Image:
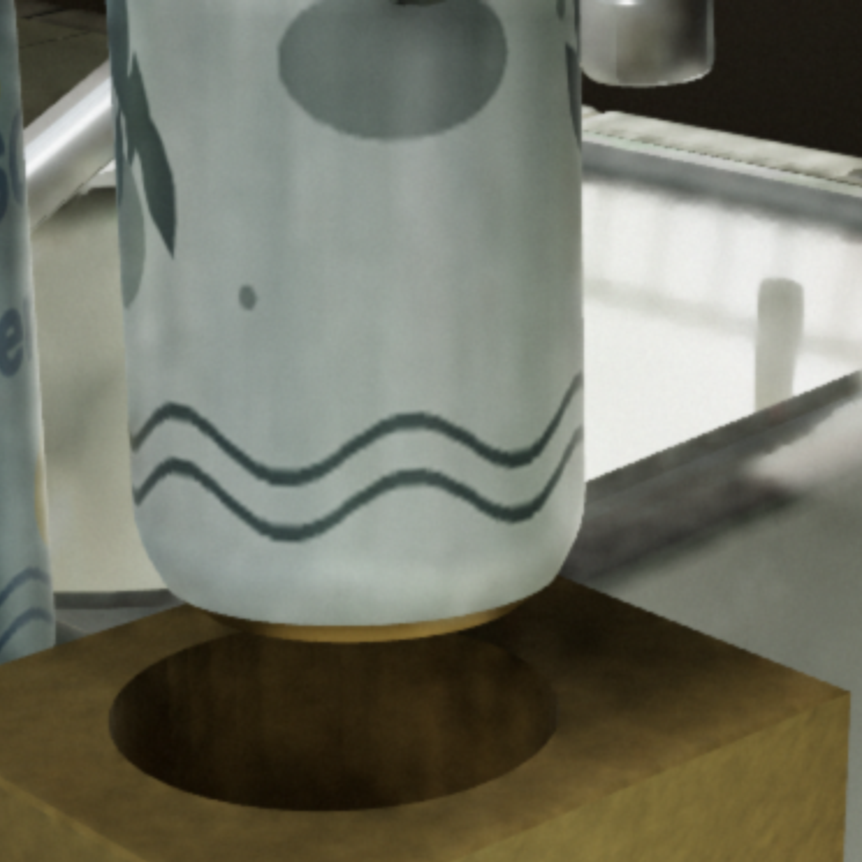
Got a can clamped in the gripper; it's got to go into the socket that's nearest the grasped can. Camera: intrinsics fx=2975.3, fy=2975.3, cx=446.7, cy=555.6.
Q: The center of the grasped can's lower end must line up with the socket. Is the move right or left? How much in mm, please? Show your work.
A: Leading end at [362, 594], socket at [334, 709]
Gap along the axis ≈ 13.2 mm
Pushed straight in, it lands at [364, 700]
Its miss has a component of 30.6 px right
Scale that way ≈ 8.69 px/mm
Offset = 30.6 / 8.69 = 3.5 mm
So: 3.5 mm left
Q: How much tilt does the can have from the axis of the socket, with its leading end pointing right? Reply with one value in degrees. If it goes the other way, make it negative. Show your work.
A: Leading end at [362, 594]
50 mm back along its center line: [348, 155]
If it were straight, that would be at [352, 165]
The difference has a component of 3.2 px left
At about 9.22 px/mm, that's 3.2 / 9.22 = 0.3 mm
Its rear end leans asin(0.3 / 50) = 0° that way
So: 0
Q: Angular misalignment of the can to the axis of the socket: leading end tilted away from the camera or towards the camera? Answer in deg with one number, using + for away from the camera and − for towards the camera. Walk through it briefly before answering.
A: If it were straight, the can would be seen about 67° from end-on
It's seen about 74° from end-on
Its rear end leans 74 - 67 = 7° away from the camera, so its leading end points towards the camera
So: -7
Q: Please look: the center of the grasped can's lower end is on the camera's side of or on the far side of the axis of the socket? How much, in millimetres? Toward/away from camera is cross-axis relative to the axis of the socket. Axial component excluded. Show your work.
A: Leading end at [362, 594], socket at [334, 709]
Gap along the axis ≈ 13.2 mm
Pushed straight in, it lands at [364, 700]
Its miss has a component of 8.8 px away from the camera
Scale that way ≈ 3.63 px/mm
Offset = 8.8 / 3.63 = 2.4 mm
So: 2.4 mm to the far side
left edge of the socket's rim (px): [108, 715]
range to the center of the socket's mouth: 34.2 cm
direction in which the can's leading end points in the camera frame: [0.02, 0.96, 0.26]
